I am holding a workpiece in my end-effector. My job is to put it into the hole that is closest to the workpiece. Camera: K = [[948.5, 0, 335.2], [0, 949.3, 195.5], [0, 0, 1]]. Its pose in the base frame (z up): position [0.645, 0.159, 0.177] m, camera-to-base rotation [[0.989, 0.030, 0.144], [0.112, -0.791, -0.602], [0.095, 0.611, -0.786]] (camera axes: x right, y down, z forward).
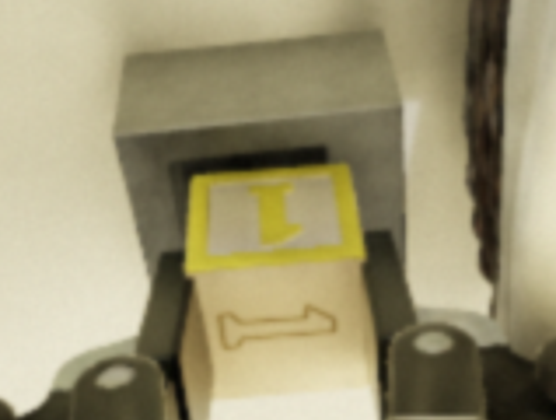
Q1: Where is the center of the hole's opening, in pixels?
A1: (257, 217)

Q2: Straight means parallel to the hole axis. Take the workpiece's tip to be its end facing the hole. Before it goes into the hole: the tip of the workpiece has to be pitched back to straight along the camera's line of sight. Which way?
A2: Toward the lens

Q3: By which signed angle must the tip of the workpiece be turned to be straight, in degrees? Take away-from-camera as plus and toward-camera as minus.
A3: -4°

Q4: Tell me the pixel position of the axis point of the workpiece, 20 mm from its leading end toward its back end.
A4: (278, 297)

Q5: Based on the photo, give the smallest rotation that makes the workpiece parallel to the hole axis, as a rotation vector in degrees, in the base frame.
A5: [4, 1, 0]

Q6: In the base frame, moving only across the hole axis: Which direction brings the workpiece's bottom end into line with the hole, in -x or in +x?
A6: -x

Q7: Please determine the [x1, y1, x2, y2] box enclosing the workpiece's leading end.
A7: [189, 161, 353, 298]

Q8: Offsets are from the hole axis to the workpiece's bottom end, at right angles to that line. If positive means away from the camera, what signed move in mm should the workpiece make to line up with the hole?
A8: -2 mm

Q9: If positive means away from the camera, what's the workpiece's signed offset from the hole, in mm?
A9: +2 mm

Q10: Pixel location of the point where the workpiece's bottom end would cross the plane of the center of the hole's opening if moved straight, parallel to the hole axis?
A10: (275, 223)

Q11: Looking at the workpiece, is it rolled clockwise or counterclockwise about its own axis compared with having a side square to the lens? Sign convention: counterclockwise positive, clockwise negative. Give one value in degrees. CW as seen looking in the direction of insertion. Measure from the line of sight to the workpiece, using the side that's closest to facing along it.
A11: +2

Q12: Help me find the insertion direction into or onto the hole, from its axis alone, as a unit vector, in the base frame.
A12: [0.00, 0.00, -1.00]

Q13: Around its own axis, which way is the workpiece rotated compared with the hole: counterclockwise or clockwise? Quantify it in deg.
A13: 2° clockwise

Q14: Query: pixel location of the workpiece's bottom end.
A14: (275, 232)

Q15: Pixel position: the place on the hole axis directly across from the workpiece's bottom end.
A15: (257, 226)

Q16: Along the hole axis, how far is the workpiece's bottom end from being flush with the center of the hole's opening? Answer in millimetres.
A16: 3 mm
